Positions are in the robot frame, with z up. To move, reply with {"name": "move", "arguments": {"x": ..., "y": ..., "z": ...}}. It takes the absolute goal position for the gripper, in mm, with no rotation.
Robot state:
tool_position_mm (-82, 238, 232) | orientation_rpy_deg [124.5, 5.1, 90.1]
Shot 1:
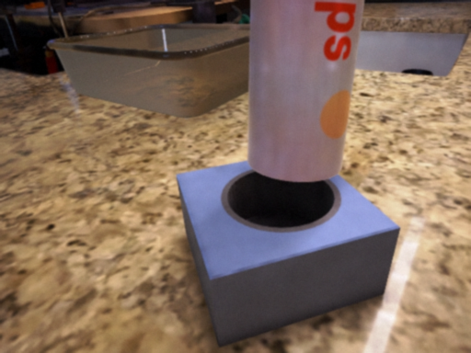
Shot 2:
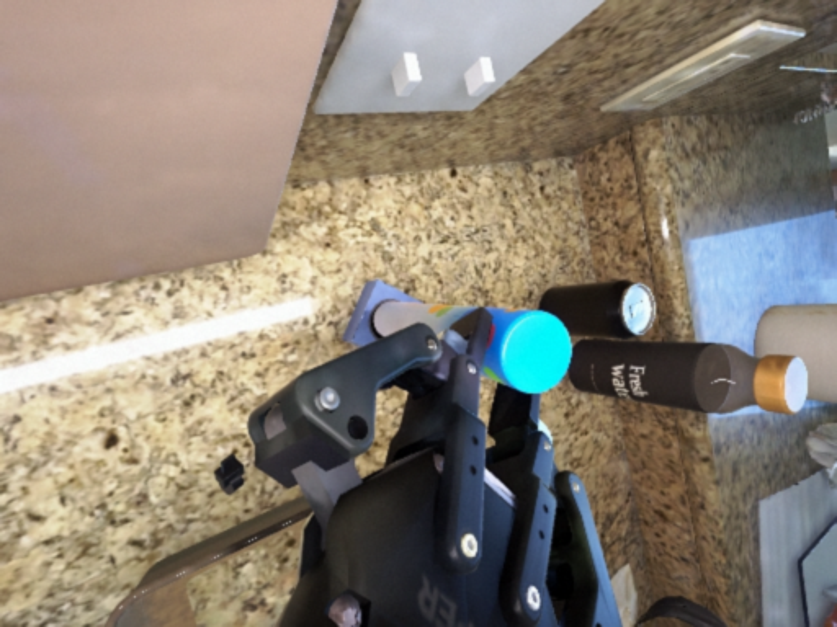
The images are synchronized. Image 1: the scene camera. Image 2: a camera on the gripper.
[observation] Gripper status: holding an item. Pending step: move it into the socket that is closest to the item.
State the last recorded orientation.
[124.5, 5.1, 90.1]
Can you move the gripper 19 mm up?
{"name": "move", "arguments": {"x": -82, "y": 238, "z": 251}}
